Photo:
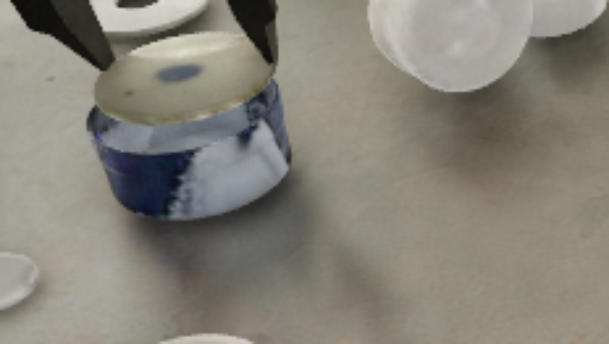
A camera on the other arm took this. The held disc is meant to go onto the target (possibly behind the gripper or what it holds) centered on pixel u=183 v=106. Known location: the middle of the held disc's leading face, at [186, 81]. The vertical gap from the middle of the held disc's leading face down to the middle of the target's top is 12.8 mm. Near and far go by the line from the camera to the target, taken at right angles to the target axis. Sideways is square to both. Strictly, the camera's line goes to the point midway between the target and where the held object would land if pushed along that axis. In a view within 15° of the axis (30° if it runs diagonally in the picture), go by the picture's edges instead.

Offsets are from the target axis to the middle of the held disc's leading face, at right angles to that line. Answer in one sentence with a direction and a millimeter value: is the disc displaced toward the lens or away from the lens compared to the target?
It is displaced 8 mm toward the lens.

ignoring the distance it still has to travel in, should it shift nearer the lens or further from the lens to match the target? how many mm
further from the lens, 8 mm

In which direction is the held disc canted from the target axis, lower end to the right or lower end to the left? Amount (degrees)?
0 degrees

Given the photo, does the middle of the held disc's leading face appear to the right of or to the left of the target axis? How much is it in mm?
3 mm right

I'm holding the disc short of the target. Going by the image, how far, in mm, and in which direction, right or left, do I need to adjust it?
3 mm, left
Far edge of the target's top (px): [171, 65]
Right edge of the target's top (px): [278, 85]
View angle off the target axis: 62 degrees
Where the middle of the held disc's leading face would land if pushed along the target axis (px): [196, 115]
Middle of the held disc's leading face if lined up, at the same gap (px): [173, 73]
